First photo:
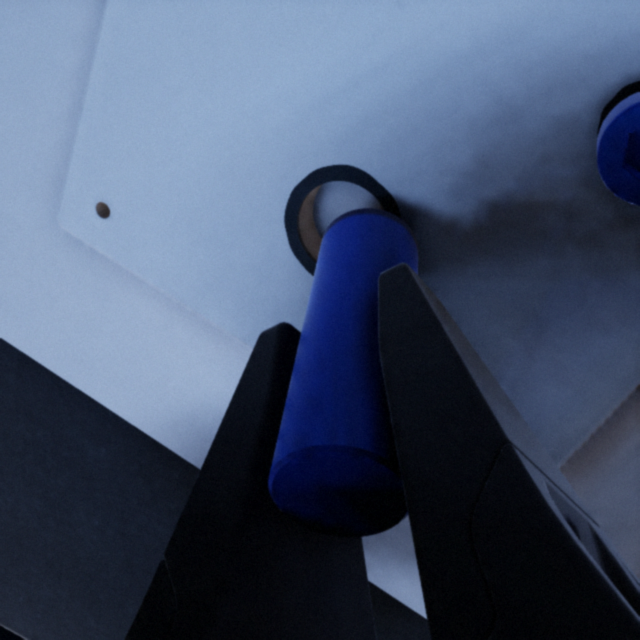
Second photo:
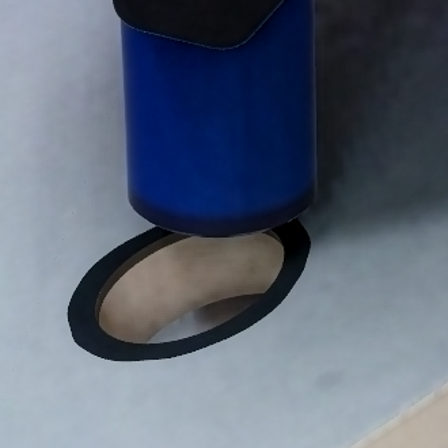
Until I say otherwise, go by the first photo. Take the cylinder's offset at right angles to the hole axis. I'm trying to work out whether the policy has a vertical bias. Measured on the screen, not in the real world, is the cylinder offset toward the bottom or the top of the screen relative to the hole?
Bottom
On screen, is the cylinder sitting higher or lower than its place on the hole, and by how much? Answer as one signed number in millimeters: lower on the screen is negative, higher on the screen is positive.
-1.3 mm
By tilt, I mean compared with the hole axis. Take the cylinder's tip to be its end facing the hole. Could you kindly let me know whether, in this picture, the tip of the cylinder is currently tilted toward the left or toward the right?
The tip is tilted toward the left.
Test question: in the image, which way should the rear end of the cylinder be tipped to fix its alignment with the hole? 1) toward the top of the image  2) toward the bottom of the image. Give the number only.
1
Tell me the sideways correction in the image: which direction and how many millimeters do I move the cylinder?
Left, 6.4 mm
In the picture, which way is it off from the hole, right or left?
right
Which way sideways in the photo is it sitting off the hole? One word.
right
